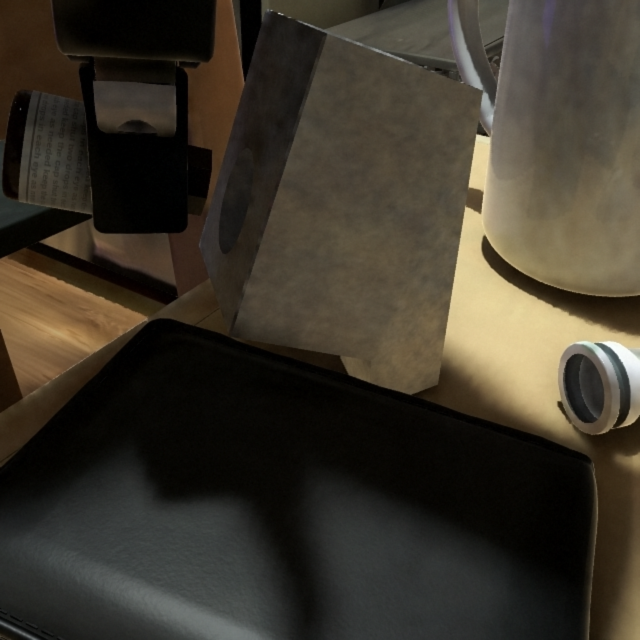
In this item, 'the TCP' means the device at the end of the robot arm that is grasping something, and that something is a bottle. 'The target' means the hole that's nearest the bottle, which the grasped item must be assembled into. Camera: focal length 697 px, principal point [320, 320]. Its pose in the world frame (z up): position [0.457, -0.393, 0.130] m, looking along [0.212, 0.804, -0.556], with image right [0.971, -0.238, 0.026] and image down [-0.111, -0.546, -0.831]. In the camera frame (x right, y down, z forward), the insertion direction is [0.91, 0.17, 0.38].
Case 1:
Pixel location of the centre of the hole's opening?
[235, 201]

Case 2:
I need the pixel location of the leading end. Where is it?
[204, 182]

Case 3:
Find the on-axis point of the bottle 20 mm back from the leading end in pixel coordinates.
[126, 166]

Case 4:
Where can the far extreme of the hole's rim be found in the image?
[223, 198]

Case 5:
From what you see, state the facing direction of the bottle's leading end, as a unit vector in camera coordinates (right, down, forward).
[0.93, 0.13, 0.35]

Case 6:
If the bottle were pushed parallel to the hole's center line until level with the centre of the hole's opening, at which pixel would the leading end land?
[238, 191]

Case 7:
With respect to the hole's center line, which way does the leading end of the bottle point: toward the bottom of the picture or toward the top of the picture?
up

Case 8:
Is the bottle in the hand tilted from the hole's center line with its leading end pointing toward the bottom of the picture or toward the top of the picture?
up

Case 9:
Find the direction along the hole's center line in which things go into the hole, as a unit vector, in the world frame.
[0.94, 0.00, -0.33]

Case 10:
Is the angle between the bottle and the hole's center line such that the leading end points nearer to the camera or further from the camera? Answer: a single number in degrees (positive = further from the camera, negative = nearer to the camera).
-1

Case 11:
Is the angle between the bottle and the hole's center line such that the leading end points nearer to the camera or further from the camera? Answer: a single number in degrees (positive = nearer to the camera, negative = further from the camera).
1

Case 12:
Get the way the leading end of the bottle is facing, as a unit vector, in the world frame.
[0.96, -0.01, -0.28]

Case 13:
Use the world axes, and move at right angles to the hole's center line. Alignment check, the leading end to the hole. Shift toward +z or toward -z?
-z

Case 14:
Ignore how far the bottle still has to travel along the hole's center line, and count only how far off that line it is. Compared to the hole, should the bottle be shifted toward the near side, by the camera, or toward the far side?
Toward the far side, 1.7 mm.

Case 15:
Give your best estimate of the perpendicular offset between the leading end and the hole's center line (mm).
3.3
